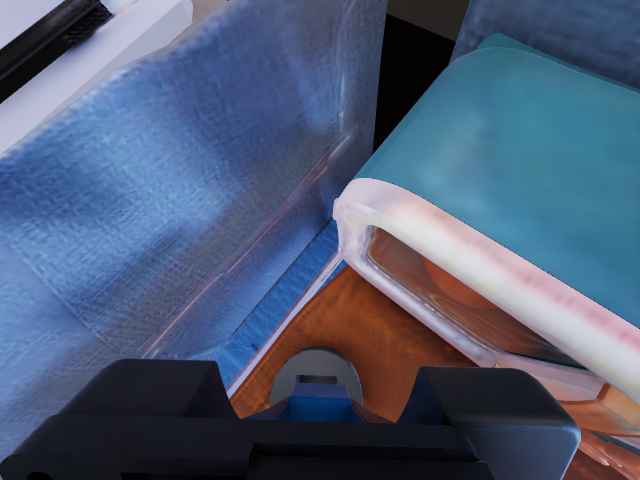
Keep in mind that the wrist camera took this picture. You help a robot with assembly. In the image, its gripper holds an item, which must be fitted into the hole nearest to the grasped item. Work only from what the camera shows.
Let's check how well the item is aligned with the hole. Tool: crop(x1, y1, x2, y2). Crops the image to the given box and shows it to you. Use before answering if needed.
crop(230, 320, 390, 480)
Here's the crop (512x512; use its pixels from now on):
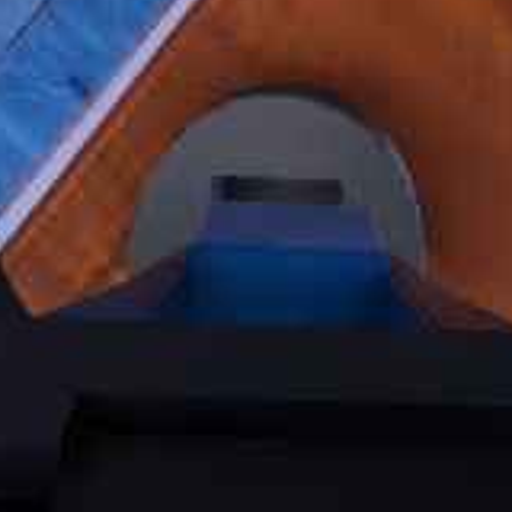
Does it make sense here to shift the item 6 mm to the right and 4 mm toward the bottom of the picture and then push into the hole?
Not yet. That move goes the wrong way. Swing the item's back end 4° to the left, pivoting on its leading end. Move the item 6 mm to the left and 4 mm toward the bottom of the picture. Then push it straight in.
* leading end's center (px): [286, 298]
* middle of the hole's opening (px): [274, 253]
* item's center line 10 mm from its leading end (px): [286, 318]
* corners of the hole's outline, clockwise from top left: [210, 175], [342, 180], [342, 336], [204, 329]
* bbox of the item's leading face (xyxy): [196, 198, 371, 404]
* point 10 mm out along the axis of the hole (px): [269, 268]
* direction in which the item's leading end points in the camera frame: [0.01, 0.29, 0.96]
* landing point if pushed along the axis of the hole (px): [303, 231]
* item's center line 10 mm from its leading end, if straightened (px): [281, 319]
